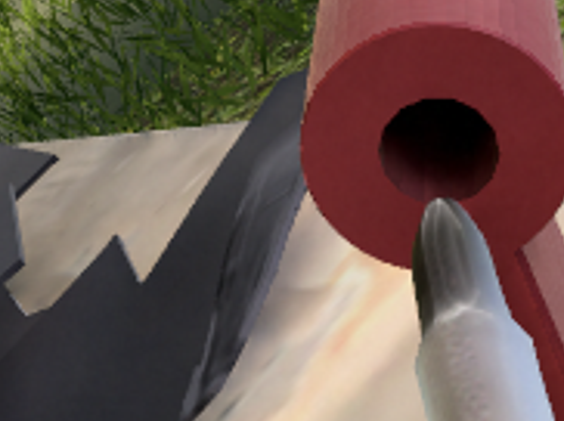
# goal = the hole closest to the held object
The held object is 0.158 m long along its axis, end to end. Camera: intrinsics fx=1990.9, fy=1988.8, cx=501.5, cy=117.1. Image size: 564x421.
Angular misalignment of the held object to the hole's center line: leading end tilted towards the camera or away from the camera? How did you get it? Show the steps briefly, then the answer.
Leading end at (442, 211)
20 mm back along its center line: (471, 337)
If it were straight, that would be at (443, 317)
The difference has a component of 21.7 px away from the camera
At about 10.22 px/mm, that's 21.7 / 10.22 = 2.1 mm
Its rear end leans asin(2.1 / 20) = 6° that way, so its leading end points towards the camera
=> Towards
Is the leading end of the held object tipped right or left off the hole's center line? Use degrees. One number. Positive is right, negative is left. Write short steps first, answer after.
Leading end at (442, 211)
20 mm back along its center line: (471, 337)
If it were straight, that would be at (443, 317)
The difference has a component of 27.5 px right
At about 11.77 px/mm, that's 27.5 / 11.77 = 2.3 mm
Its rear end leans asin(2.3 / 20) = 7° that way, so its leading end points left
=> -7
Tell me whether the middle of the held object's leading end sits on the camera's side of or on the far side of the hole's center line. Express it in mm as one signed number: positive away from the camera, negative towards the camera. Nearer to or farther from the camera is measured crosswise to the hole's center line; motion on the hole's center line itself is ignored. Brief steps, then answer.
Leading end at (442, 211), hole at (438, 152)
Gap along the axis ≈ 18.6 mm
Pushed straight in, it lands at (441, 129)
Its miss has a component of 23.3 px towards the camera
Scale that way ≈ 8.84 px/mm
Offset = 23.3 / 8.84 = 2.6 mm
=> -2.6
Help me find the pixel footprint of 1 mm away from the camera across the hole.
8.8
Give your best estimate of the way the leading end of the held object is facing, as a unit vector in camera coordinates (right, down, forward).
[-0.15, -0.50, 0.85]
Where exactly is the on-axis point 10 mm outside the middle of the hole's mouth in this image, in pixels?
(439, 195)
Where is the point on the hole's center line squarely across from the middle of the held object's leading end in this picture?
(439, 236)
